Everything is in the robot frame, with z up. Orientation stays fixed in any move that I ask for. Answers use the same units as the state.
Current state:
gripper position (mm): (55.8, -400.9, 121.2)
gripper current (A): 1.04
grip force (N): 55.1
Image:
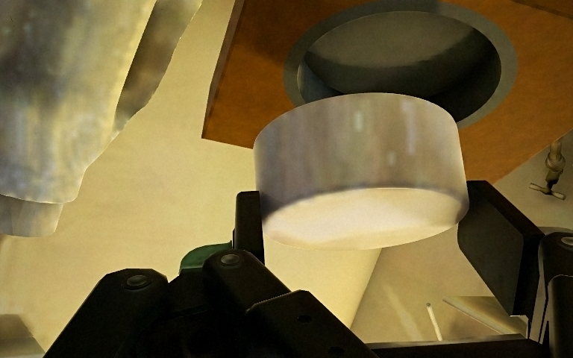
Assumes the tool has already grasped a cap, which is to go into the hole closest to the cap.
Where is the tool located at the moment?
(55.8, -400.9, 121.2)
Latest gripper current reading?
1.04 A
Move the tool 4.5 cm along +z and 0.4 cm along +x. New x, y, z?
(59.8, -400.9, 166.2)
